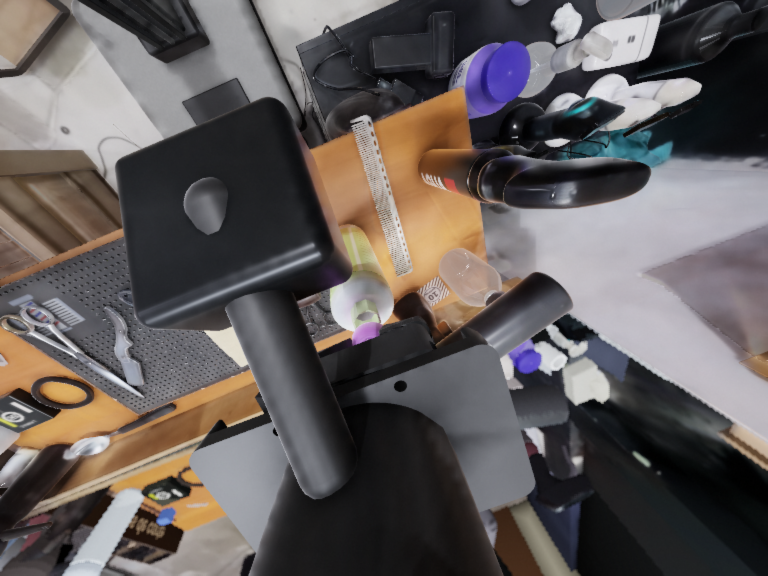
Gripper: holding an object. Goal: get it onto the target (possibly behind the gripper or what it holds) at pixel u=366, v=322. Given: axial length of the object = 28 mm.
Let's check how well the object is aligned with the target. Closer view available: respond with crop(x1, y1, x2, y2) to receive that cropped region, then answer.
crop(330, 300, 430, 400)
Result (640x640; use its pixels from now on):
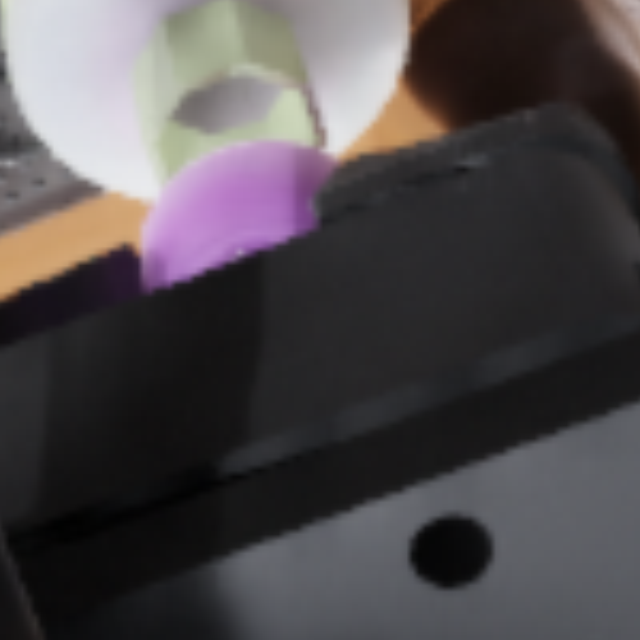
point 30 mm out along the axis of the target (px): (276,317)
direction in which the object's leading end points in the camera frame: [-0.17, -0.48, 0.86]
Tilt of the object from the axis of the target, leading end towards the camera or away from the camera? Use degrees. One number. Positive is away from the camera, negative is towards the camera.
0
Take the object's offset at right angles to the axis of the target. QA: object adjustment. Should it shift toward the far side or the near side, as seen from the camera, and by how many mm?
Near side, 9 mm
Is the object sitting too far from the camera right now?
Yes
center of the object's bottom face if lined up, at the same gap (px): (243,172)
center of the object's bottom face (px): (258,229)
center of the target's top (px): (236,142)
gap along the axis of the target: 6 mm
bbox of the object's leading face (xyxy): [141, 134, 373, 318]
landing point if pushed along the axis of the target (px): (251,199)
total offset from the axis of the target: 9 mm
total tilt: 1°
